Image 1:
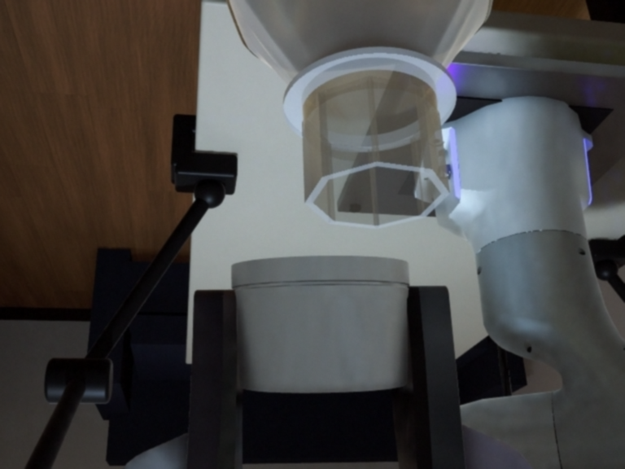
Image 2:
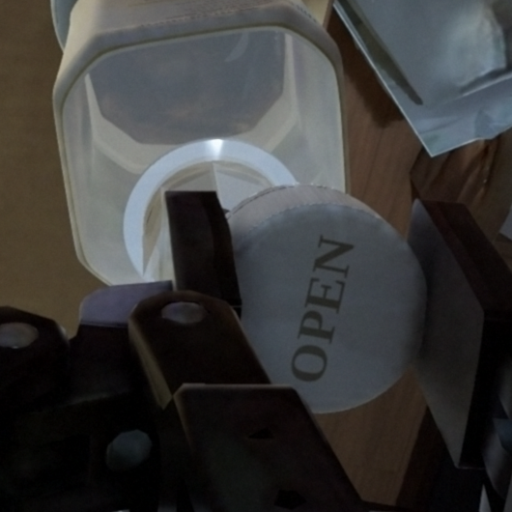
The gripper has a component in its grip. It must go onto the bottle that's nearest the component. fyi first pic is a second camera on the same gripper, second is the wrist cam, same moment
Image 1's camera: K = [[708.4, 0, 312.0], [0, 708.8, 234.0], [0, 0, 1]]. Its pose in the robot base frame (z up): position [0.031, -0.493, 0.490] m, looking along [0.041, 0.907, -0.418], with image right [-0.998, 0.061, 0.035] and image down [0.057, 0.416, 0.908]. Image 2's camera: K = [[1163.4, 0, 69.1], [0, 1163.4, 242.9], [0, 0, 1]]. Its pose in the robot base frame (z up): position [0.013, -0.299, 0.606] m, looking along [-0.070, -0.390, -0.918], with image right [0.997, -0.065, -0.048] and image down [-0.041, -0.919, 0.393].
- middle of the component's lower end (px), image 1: [319, 264]
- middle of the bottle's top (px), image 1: [376, 198]
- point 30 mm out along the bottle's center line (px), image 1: [389, 363]
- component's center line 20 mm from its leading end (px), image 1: [322, 379]
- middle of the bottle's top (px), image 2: [222, 271]
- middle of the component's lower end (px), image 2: [297, 283]
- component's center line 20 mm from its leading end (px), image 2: [320, 307]
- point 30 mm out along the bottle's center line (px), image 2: [238, 360]
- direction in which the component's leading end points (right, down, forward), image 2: [0.04, -0.13, 0.99]
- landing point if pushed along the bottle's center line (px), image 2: [288, 254]
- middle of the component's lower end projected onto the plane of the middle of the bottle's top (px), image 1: [317, 208]
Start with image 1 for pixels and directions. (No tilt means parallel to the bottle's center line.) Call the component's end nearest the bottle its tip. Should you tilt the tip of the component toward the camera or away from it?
away
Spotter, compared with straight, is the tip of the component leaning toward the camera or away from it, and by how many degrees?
Toward the camera, 16°
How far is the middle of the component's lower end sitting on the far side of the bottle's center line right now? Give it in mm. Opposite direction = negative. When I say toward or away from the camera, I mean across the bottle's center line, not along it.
2.5
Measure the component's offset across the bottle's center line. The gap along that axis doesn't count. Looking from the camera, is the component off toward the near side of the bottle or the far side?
Far side
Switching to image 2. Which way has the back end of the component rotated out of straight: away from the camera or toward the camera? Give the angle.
Toward the camera, 15°
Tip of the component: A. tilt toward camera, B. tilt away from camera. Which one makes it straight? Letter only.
A
